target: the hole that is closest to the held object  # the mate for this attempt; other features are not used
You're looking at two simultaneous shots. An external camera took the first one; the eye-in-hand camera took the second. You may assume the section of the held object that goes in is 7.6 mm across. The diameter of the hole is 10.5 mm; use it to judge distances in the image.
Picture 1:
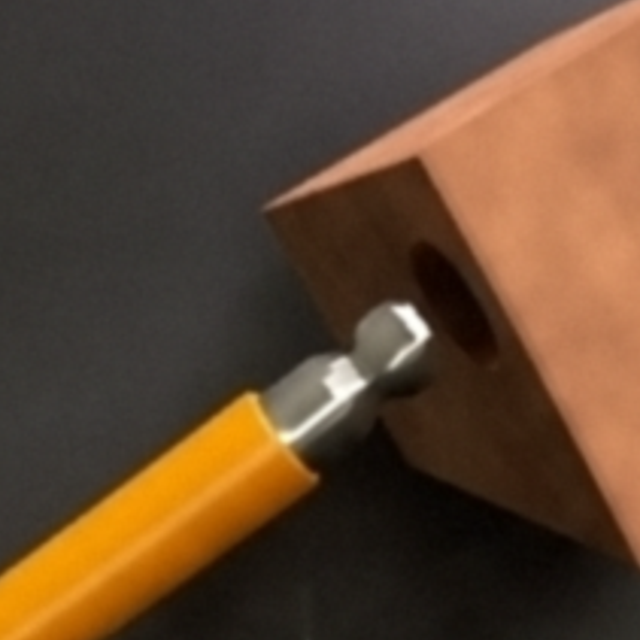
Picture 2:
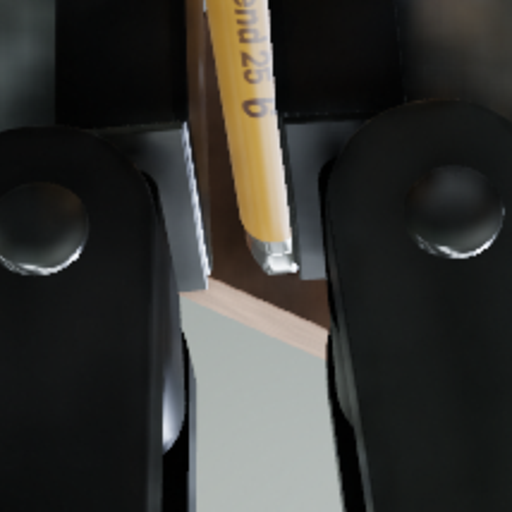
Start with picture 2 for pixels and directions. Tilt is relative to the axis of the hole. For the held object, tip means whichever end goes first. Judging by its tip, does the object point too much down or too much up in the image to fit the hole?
down
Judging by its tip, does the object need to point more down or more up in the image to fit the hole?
up
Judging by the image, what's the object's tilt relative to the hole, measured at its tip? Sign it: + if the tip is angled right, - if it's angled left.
2°
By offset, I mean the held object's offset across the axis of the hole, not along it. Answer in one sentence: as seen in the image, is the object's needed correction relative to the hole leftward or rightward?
Its needed correction is rightward.
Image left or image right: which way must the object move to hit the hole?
Image right
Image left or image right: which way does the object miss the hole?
Image left
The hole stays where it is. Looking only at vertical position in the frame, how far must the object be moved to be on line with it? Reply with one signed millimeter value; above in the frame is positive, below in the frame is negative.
+3.5 mm
